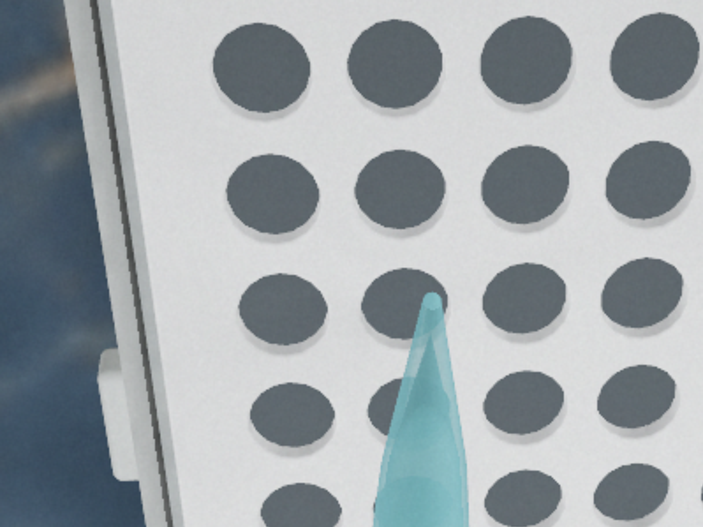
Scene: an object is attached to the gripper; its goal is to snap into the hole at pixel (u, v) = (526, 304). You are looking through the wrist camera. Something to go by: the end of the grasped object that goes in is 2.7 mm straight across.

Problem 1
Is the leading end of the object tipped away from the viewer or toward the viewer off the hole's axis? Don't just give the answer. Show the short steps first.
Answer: Leading end at (432, 301)
30 mm back along its center line: (424, 457)
If it were straight, that would be at (465, 486)
The difference has a component of 35.8 px toward the viewer
At about 11.67 px/mm, that's 35.8 / 11.67 = 3.1 mm
Its back end leans asin(3.1 / 30) = 6° that way, so its leading end points away from the viewer
=> Away
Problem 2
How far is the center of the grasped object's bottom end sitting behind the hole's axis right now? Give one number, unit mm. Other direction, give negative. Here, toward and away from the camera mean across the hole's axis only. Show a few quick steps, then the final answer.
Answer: Leading end at (432, 301), hole at (526, 304)
Gap along the axis ≈ 0.3 mm
Pushed straight in, it lands at (431, 299)
Its miss has a component of 25.7 px toward the viewer
Scale that way ≈ 10.39 px/mm
Offset = 25.7 / 10.39 = 2.5 mm
=> -2.5
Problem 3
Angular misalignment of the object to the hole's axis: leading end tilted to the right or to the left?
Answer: Right
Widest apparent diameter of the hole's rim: 88 px
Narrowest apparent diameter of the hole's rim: 79 px
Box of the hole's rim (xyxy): [482, 263, 569, 344]
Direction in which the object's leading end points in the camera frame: [-0.05, -0.55, 0.83]
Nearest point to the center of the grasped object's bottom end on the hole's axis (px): (526, 306)
